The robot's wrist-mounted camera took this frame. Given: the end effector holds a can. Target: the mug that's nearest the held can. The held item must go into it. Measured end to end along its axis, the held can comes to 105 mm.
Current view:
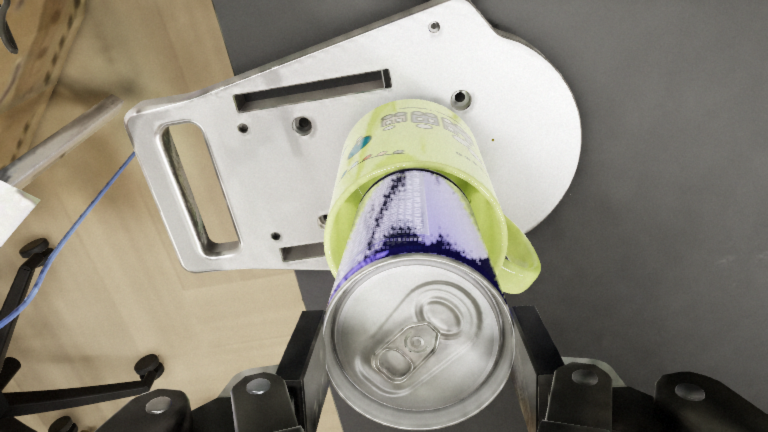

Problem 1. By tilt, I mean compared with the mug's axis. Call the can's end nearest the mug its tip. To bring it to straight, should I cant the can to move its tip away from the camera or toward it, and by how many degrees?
Tip toward the camera, 11.5°
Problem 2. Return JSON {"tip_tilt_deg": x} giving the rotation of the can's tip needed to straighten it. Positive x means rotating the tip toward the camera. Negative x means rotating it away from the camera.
{"tip_tilt_deg": 11.5}
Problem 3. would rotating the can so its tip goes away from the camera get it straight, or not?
no
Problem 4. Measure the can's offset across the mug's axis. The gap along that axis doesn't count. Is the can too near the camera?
Yes
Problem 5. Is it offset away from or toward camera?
Toward
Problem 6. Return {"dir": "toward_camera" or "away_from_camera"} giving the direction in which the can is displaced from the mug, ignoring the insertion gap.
{"dir": "toward_camera"}
